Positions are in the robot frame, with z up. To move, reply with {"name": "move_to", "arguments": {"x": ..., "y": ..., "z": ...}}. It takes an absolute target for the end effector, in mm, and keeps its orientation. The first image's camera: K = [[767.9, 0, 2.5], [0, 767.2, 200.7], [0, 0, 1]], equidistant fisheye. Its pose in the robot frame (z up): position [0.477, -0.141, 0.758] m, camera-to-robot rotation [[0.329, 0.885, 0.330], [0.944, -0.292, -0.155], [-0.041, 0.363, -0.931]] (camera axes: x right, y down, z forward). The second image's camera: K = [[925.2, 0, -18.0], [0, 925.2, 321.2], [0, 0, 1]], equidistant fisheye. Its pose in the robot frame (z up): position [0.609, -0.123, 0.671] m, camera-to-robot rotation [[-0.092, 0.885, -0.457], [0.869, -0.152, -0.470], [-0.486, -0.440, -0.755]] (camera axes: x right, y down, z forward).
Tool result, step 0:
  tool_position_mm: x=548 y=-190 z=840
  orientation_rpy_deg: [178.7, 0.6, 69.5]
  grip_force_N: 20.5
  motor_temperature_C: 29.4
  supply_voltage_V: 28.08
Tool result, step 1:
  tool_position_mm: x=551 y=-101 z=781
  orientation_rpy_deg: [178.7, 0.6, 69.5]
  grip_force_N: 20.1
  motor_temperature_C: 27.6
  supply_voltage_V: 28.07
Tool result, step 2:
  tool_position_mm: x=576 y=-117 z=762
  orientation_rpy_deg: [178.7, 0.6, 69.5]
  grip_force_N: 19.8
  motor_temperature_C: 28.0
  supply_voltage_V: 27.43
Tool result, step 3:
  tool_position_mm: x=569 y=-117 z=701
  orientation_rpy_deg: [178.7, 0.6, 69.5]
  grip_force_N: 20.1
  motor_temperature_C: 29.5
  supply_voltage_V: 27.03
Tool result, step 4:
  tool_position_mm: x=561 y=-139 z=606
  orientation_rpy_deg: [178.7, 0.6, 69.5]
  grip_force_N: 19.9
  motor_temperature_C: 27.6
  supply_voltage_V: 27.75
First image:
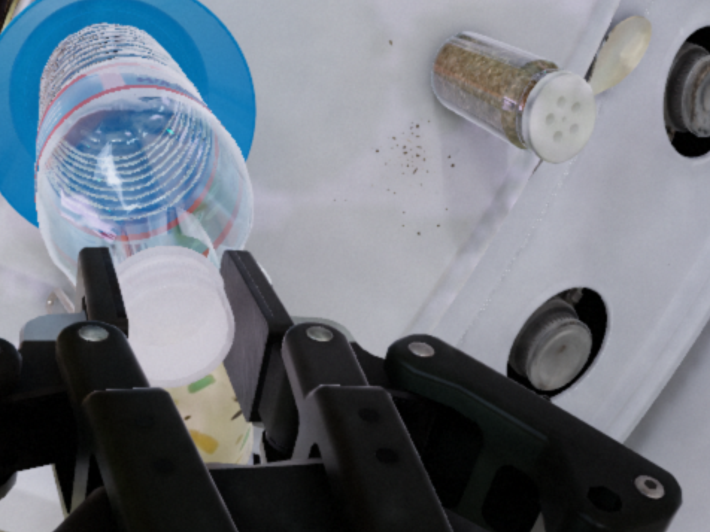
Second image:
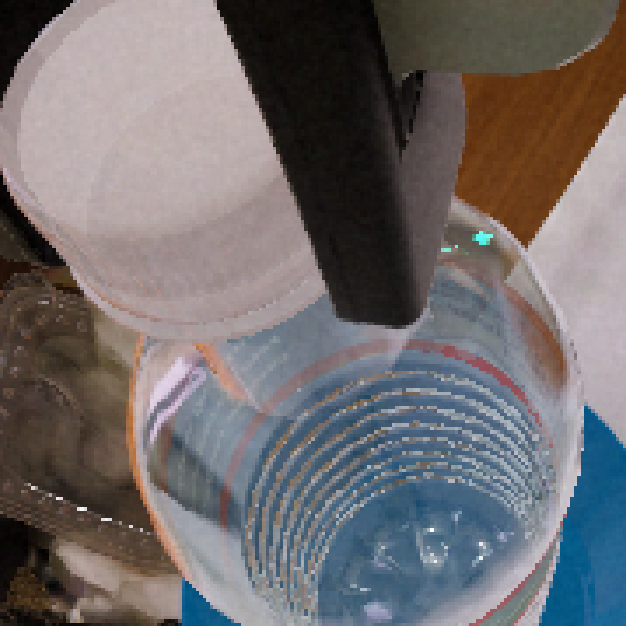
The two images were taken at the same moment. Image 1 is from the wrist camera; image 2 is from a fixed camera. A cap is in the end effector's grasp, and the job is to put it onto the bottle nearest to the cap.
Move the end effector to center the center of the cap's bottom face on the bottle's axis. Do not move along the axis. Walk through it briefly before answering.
Now at x=561 y=-139 z=606
Move by x=0 y=3 z=0
x: 561 + 0 = 561
y: -139 + 3 = -136
z: 606 + 0 = 606
Final answer: {"name": "move_to", "arguments": {"x": 561, "y": -136, "z": 606}}

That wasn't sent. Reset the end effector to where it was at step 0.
{"name": "move_to", "arguments": {"x": 548, "y": -190, "z": 840}}

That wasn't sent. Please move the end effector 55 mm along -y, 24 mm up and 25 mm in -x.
{"name": "move_to", "arguments": {"x": 536, "y": -194, "z": 630}}
